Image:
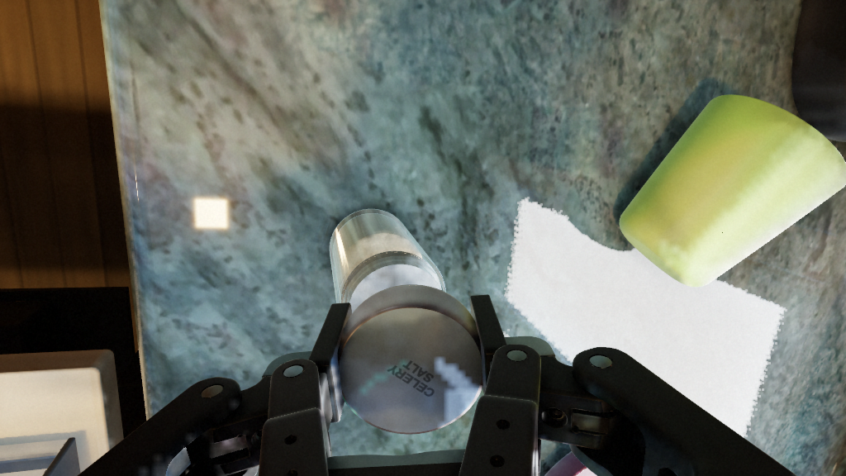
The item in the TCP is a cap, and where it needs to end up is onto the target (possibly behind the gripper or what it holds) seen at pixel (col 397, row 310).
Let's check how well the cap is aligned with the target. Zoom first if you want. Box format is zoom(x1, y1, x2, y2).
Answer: zoom(300, 230, 540, 470)
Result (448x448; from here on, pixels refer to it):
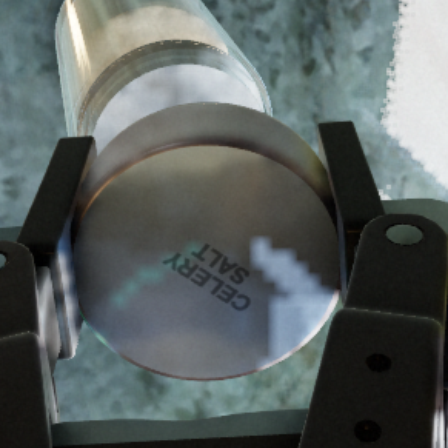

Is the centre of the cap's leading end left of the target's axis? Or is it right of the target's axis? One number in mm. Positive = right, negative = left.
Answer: -1

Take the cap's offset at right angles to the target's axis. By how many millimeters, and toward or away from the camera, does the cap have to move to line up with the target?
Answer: 2 mm toward the camera.

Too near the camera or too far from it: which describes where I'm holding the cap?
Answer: Too far from it.

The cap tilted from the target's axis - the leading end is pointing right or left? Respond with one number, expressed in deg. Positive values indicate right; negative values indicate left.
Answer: 12

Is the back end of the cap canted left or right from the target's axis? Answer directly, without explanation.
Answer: left
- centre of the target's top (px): [181, 150]
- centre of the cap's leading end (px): [206, 220]
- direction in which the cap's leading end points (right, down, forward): [-0.01, -0.28, 0.96]
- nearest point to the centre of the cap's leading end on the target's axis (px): [207, 211]
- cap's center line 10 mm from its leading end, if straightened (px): [219, 250]
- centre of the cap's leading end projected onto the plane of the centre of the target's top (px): [181, 158]
